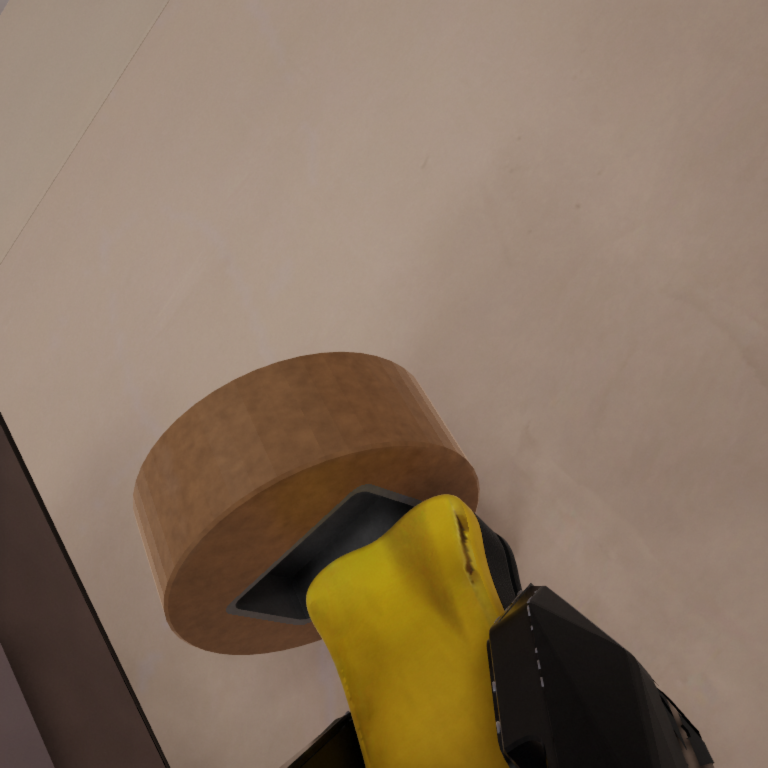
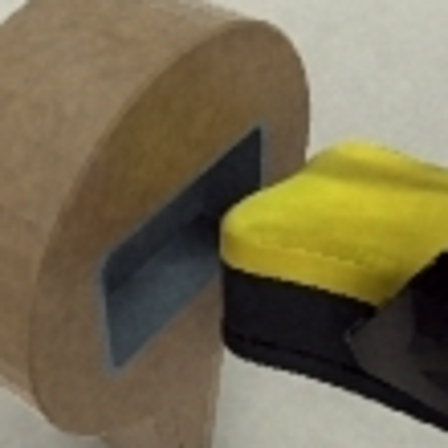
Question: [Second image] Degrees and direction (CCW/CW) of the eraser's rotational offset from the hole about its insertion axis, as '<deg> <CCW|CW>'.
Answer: 11 CW
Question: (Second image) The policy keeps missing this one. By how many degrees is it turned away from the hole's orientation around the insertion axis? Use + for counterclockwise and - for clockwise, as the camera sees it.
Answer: -11°
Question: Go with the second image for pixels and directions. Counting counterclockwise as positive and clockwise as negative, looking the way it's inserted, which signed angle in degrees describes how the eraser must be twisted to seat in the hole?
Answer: 11°
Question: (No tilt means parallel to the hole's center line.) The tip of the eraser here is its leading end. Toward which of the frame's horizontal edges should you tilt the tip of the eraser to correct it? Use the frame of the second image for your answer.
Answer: Toward the top edge
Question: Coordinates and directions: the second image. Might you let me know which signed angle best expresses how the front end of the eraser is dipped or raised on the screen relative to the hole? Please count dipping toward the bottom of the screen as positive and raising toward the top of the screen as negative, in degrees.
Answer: +7°
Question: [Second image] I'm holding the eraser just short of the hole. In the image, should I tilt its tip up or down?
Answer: Up
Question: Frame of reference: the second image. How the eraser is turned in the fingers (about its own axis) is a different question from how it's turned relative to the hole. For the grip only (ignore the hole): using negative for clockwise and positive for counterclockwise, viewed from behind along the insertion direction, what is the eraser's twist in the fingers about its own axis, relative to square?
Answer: -3°
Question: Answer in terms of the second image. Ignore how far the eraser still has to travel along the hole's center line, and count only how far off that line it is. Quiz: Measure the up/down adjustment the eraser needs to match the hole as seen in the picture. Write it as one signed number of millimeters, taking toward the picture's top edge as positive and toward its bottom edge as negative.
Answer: -7.3 mm
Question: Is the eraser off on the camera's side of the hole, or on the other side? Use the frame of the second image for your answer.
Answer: the other side
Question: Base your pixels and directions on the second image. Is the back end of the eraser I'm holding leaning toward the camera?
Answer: Yes.
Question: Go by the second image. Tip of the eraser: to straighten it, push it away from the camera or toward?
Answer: Toward
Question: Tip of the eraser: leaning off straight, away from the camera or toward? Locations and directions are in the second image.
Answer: Away
